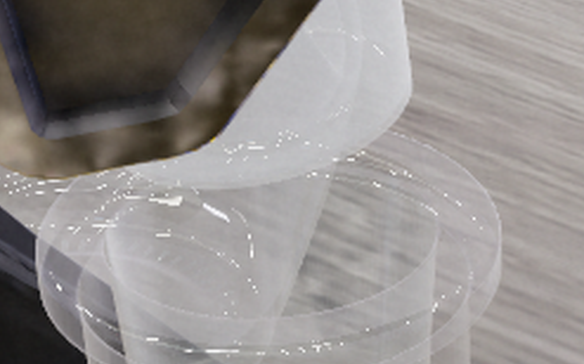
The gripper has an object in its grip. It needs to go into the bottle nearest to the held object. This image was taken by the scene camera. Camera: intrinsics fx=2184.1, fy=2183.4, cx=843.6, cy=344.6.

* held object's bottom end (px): [260, 105]
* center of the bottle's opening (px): [271, 223]
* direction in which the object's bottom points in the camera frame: [0.07, 0.79, 0.61]
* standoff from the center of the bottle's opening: 9.8 mm
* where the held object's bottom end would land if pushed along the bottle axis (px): [270, 224]

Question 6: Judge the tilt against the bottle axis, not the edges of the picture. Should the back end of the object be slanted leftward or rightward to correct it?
It should be slanted rightward.

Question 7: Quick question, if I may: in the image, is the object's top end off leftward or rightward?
It is off 9° leftward.
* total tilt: 9°
